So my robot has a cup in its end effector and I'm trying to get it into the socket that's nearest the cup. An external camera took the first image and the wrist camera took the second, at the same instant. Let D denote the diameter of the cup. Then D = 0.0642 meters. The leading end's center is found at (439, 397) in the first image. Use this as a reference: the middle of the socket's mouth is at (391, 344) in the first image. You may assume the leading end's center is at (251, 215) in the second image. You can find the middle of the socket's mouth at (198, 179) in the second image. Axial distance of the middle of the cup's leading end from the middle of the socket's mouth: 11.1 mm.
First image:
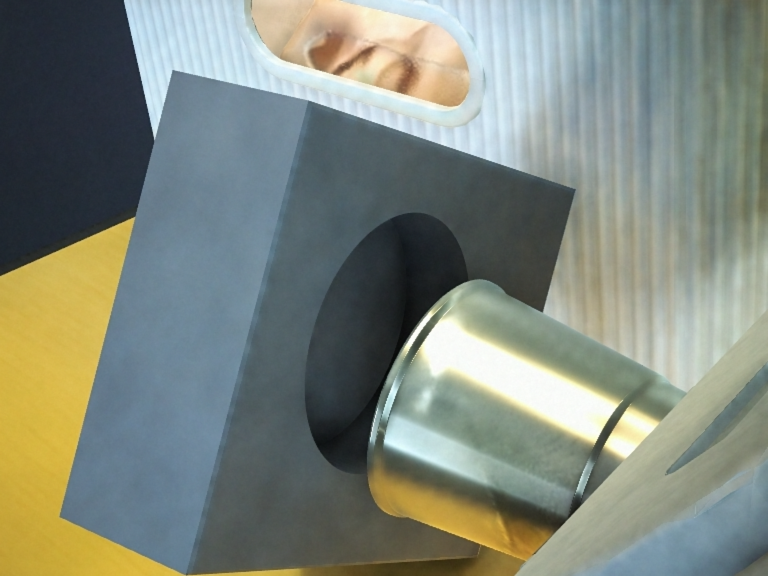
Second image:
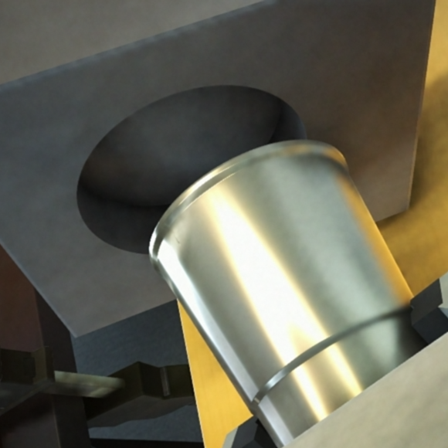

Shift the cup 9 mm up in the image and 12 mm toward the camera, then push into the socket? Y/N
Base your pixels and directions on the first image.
No. Tilt the cup's tail end 5° up in the image and 6° toward the camera, pivoting on its leading end. Then make that move, and slide it straight in.
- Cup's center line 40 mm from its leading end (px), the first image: (576, 458)
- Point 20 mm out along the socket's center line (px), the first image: (456, 365)
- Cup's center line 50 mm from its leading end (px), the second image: (334, 357)
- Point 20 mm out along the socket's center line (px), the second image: (221, 232)
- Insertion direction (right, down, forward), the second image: [-0.40, -0.79, 0.47]
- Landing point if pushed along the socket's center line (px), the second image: (238, 188)
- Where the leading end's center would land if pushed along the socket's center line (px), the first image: (405, 385)
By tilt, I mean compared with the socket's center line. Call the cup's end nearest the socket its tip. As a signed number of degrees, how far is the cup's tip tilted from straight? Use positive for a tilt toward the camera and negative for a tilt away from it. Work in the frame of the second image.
+6°
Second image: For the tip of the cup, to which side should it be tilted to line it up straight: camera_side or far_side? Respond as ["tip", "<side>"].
["tip", "far_side"]
